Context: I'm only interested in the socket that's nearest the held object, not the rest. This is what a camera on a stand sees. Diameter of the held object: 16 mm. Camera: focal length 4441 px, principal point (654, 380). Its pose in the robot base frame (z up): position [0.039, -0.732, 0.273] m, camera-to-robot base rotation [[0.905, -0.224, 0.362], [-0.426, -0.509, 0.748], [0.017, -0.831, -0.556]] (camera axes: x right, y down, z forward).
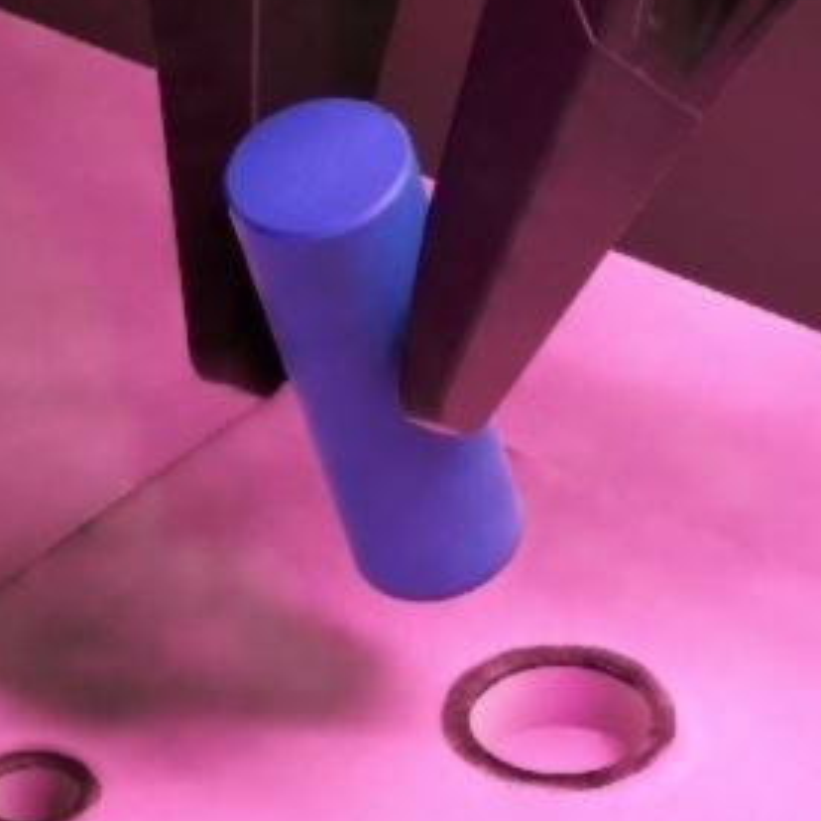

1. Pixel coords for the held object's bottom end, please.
(438, 535)
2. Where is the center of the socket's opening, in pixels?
(560, 716)
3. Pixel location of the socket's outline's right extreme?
(652, 715)
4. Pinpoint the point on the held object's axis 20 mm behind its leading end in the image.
(391, 394)
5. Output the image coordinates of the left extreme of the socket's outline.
(468, 716)
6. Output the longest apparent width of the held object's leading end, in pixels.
176
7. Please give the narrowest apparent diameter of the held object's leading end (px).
133
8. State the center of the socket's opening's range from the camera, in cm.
41.7 cm
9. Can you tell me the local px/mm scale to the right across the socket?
10.7
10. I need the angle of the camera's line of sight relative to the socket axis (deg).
51.9
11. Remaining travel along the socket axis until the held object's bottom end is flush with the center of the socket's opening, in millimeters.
20.8 mm
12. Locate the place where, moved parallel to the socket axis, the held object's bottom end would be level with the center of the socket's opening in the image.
(440, 716)
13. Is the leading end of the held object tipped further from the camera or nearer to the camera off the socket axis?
Further
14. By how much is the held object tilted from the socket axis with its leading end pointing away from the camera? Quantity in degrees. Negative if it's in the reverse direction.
15.0
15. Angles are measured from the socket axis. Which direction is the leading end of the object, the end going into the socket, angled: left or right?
right
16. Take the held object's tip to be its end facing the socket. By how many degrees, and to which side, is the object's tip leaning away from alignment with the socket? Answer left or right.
11.1 degrees, right
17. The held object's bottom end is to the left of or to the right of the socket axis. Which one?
Left
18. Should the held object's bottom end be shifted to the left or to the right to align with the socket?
Right
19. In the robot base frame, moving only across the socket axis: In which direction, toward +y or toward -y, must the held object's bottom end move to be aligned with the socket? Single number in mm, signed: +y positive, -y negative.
-4.6
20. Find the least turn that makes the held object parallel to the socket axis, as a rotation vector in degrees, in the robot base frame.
[-9, 16, 0]
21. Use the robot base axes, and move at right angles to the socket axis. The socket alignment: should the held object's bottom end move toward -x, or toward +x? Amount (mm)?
10.3 mm +x
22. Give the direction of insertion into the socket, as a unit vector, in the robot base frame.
[0.00, 0.00, -1.00]
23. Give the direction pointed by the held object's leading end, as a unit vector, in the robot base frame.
[0.28, 0.16, -0.95]
